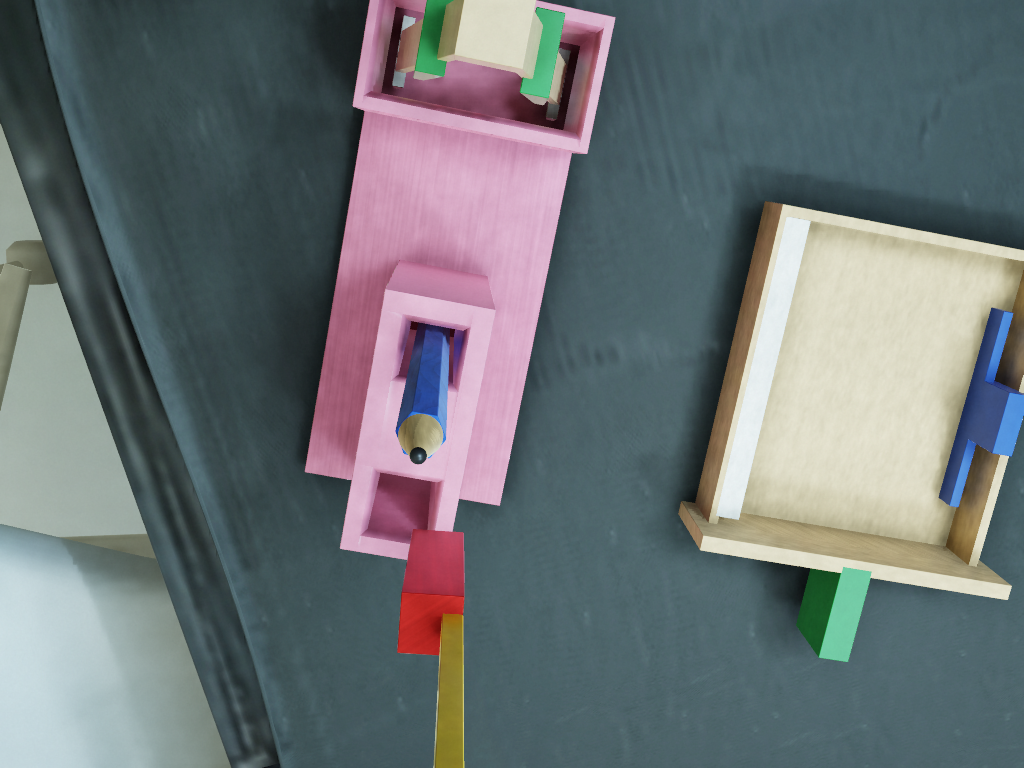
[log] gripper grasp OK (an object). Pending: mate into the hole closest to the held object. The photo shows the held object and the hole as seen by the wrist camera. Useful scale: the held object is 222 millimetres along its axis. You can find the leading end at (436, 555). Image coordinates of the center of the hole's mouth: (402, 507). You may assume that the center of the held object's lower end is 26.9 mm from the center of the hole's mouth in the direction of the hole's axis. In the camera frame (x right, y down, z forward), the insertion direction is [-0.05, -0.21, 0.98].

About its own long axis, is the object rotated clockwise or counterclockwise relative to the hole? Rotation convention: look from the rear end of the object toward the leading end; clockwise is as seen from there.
counterclockwise
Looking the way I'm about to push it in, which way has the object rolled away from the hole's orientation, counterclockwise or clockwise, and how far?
Counterclockwise, 6°.
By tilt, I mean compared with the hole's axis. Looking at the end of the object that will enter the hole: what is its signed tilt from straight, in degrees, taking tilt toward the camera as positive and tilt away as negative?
-5°
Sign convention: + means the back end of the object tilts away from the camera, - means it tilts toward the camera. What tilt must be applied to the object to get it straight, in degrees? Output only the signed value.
+5
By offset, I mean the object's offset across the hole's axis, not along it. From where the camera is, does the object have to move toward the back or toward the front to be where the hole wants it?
front
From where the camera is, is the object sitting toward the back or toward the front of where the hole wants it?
back
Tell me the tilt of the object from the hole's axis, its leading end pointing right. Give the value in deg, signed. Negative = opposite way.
+1
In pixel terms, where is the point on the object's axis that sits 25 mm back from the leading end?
(434, 581)
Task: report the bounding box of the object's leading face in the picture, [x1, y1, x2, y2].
[408, 528, 464, 582]
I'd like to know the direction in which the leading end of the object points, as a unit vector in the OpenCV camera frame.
[-0.05, -0.12, 0.99]
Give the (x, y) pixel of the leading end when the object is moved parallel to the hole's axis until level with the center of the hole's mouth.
(437, 524)
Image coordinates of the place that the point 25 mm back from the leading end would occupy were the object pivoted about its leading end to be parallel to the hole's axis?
(434, 589)
